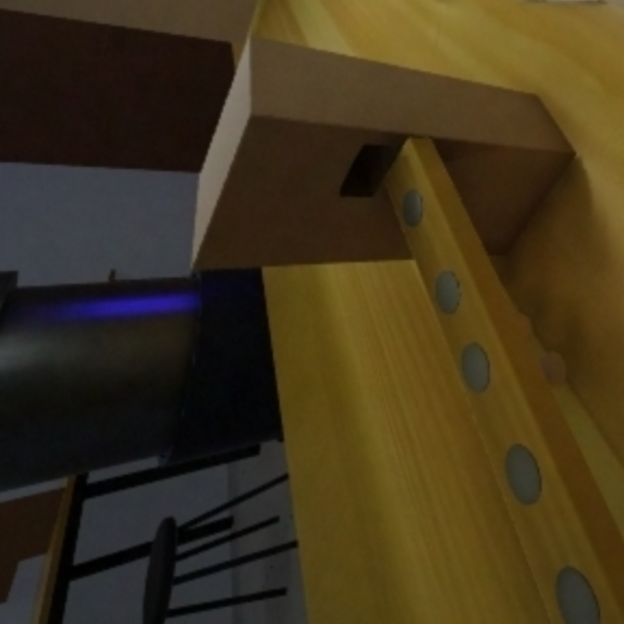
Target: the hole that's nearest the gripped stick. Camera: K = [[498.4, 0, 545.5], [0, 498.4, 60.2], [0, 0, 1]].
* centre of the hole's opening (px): (368, 171)
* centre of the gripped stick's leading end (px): (406, 158)
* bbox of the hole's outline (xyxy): [336, 143, 399, 197]
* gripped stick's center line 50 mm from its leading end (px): (475, 318)
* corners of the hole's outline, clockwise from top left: (362, 143), (399, 147), (373, 197), (336, 196)
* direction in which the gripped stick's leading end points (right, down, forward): [-0.49, -0.64, 0.59]
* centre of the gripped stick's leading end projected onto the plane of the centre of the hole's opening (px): (404, 151)
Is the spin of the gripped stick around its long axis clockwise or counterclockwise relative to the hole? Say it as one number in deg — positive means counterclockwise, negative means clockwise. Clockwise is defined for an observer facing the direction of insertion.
-1
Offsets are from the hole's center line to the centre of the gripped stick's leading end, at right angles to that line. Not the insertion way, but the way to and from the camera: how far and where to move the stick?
3.7 mm farther from the camera
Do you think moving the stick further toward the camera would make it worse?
Yes
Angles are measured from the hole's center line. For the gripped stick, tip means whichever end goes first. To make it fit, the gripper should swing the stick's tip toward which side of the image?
Right
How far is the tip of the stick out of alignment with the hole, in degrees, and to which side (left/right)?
4 degrees, left
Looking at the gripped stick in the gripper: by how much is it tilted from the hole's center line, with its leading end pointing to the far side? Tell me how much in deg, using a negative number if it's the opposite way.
-8
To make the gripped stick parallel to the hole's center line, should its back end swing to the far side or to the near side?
near side
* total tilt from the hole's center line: 9 deg
